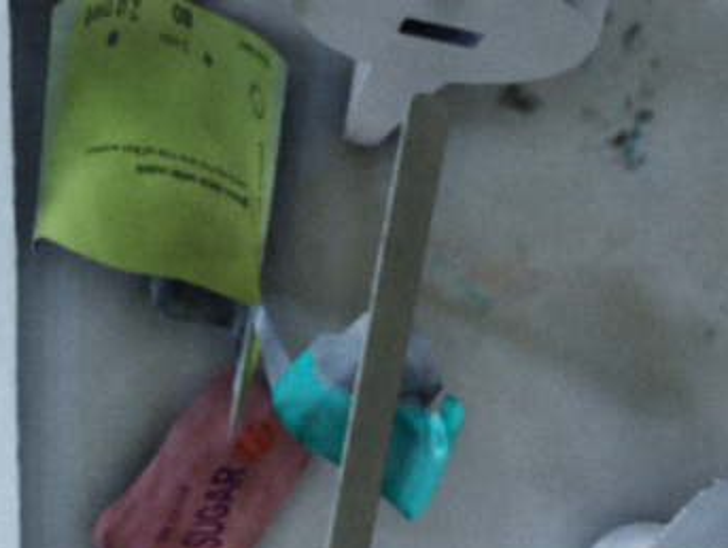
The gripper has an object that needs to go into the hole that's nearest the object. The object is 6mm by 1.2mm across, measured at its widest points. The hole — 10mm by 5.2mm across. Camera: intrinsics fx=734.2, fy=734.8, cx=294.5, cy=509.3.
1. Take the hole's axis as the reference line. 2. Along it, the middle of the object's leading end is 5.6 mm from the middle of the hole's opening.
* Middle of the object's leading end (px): (431, 96)
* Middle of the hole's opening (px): (440, 33)
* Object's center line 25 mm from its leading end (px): (395, 289)
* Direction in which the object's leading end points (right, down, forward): [0.17, -0.98, -0.09]
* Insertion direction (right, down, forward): [0.16, -0.95, -0.27]
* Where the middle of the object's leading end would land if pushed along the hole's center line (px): (440, 48)
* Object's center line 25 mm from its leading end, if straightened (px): (392, 293)
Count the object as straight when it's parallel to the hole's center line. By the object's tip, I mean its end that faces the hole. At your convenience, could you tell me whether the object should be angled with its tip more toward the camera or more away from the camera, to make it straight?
Toward
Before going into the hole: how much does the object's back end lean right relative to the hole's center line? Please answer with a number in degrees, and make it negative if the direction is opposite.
+0.6
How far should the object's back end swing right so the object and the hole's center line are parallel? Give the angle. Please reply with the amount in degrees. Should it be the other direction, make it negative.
-0.6
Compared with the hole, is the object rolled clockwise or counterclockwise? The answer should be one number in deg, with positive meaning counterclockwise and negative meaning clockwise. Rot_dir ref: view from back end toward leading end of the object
-7.8
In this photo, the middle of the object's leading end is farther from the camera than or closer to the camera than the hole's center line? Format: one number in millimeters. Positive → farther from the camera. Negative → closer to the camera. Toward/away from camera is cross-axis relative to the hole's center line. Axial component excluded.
+5
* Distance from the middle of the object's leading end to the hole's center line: 5 mm
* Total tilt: 10.4 deg
